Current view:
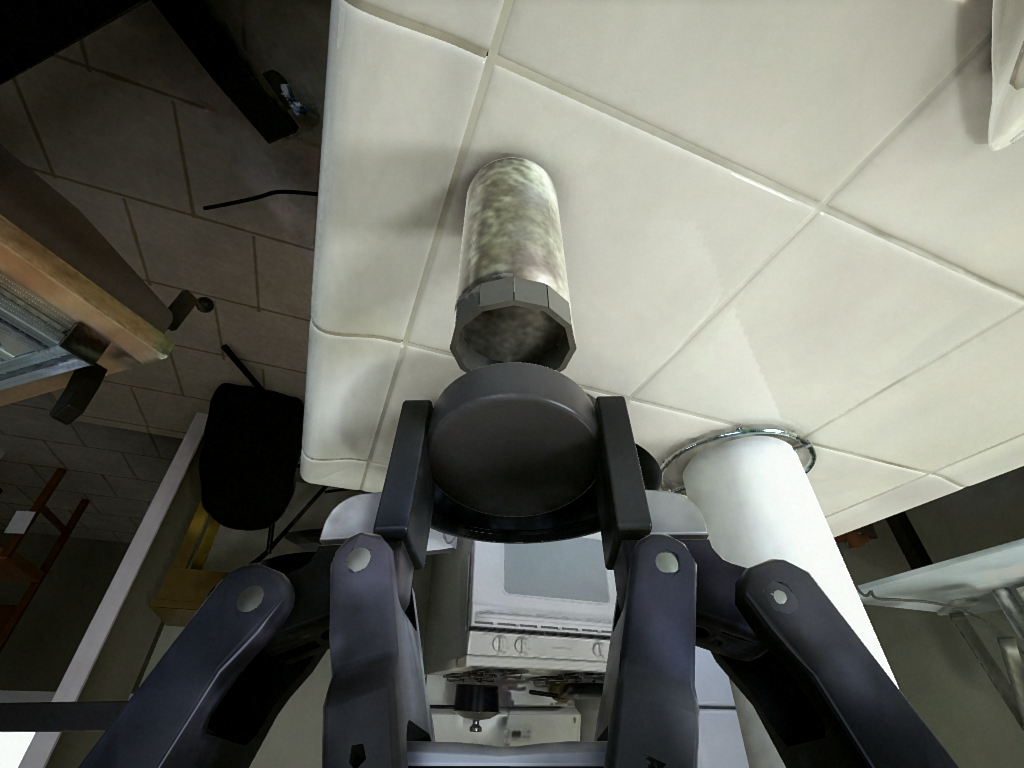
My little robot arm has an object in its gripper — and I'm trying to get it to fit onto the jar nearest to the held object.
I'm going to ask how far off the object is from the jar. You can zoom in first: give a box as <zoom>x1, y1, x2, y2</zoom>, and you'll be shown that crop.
<zoom>340, 210, 670, 540</zoom>
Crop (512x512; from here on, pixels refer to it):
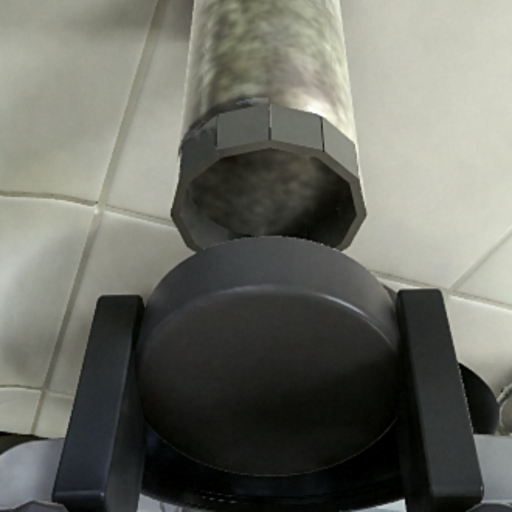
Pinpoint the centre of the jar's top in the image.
(268, 215)
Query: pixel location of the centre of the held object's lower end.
(269, 339)
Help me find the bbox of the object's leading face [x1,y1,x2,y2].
[142, 234, 398, 422]
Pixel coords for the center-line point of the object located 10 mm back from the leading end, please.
(269, 381)
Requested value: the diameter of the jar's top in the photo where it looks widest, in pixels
195 px
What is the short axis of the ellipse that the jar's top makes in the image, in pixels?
134 px
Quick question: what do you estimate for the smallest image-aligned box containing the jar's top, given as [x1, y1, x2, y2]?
[171, 141, 366, 275]
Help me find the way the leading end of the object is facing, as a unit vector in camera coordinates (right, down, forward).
[0.00, -0.62, 0.78]
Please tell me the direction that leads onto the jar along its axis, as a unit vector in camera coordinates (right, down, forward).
[0.00, -0.79, 0.62]
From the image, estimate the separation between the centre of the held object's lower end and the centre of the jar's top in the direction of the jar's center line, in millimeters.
29 mm
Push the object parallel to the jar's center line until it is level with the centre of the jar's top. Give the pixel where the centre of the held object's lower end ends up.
(268, 216)
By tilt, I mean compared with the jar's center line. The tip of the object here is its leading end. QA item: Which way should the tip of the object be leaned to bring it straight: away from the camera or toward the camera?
The tip should be leaned 14° toward the camera.
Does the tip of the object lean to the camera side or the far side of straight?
It leans to the far side, by 14°.
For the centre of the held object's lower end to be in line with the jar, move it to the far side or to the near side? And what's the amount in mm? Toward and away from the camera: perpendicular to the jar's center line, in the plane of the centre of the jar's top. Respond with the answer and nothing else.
0 mm
